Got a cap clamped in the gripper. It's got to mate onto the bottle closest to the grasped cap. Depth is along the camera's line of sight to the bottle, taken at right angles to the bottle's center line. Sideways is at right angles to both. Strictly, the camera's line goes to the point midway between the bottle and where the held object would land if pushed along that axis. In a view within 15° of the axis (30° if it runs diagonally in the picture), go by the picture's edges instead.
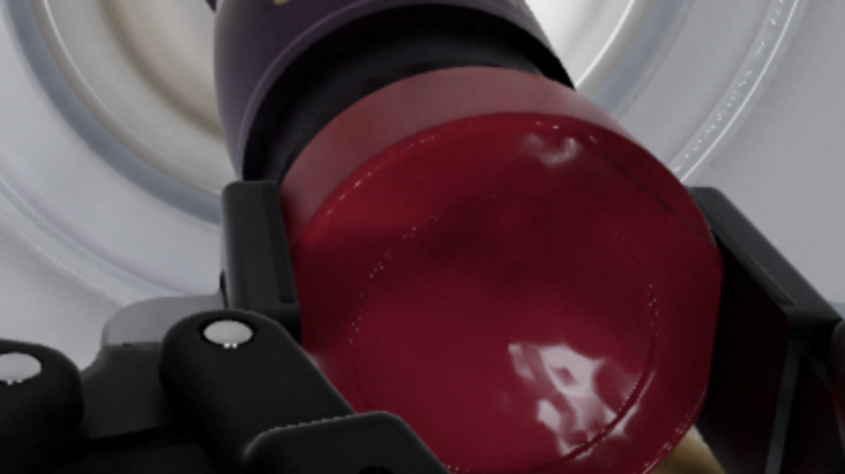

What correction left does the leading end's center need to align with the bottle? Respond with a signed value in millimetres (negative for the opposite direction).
0.4

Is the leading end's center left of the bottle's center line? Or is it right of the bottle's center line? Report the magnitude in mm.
0.4 mm right

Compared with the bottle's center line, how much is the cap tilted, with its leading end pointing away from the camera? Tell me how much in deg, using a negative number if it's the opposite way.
10

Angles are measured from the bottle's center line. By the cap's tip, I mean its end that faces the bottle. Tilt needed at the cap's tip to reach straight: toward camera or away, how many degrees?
Toward, 10°

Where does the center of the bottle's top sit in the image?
x=434, y=207

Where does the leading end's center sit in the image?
x=464, y=264

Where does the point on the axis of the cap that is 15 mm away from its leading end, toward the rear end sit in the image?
x=492, y=316

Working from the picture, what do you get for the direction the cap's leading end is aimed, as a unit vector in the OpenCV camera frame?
[-0.05, -0.28, 0.96]

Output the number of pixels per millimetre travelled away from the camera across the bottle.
6.5

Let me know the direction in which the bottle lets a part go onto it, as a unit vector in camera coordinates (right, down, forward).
[-0.10, -0.44, 0.89]

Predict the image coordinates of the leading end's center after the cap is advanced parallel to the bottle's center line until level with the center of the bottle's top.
x=438, y=207

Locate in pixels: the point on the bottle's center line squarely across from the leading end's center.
x=461, y=265
